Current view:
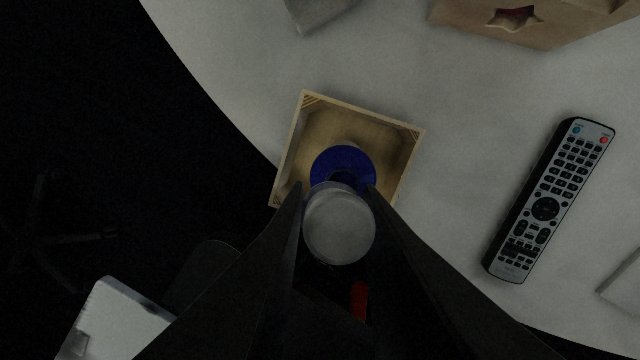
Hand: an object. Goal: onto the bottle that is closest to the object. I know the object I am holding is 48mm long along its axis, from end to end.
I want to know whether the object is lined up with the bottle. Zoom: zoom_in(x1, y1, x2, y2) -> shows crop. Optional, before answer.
zoom_in(240, 160, 430, 350)
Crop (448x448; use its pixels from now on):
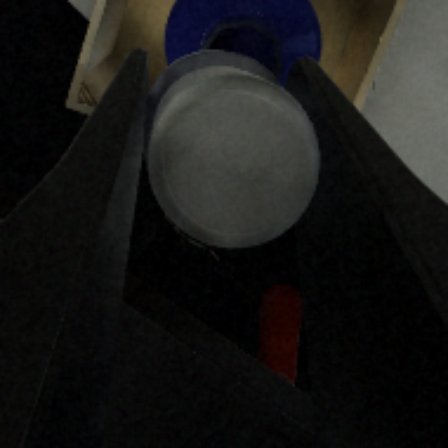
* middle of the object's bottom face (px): (211, 118)
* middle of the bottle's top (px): (241, 61)
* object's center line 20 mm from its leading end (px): (220, 132)
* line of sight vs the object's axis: 8°
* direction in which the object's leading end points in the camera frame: [-0.03, 0.01, 1.00]
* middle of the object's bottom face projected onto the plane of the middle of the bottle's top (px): (219, 75)
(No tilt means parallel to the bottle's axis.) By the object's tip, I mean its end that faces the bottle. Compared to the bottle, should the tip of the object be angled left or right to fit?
Right.
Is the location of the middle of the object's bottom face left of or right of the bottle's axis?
left
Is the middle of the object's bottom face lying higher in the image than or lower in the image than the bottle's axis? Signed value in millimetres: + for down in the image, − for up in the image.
4
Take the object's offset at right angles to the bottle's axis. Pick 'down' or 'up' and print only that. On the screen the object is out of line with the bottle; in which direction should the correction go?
up
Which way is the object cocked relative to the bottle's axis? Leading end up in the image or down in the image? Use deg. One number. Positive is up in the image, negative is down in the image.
-11
